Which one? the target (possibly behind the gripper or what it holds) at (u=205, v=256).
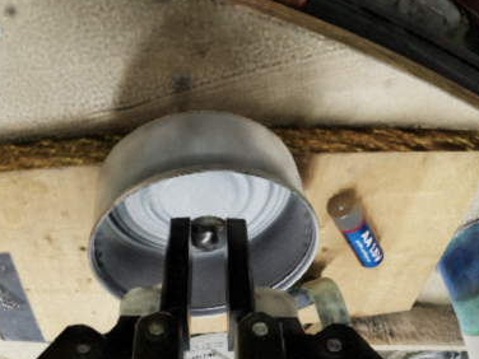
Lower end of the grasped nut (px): [208, 230]
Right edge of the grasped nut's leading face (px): [231, 229]
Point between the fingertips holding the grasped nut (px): [208, 238]
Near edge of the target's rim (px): [193, 173]
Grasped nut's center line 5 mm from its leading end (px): [208, 242]
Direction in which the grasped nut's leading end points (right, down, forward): [-0.03, -0.77, 0.64]
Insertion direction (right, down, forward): [-0.14, -0.78, 0.61]
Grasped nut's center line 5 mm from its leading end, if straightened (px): [210, 242]
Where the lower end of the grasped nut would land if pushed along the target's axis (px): [206, 218]
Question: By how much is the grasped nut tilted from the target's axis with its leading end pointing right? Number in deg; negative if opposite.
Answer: +6.3
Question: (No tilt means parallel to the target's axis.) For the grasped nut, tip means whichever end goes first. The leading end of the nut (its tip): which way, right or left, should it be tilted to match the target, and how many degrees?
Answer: Left, 6.3°
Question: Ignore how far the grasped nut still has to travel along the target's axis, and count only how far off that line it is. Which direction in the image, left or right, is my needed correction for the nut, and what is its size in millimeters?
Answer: Left, 2.2 mm
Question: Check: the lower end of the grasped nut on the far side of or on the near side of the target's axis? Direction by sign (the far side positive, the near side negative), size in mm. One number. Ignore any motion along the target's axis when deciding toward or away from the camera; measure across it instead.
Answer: -20.8
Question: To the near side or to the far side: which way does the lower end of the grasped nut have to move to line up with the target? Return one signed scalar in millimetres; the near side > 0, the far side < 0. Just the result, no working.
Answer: -20.8
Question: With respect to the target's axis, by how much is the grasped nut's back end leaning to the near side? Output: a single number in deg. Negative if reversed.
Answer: +2.2
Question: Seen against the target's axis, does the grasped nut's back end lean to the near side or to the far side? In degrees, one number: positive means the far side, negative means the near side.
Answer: -2.2
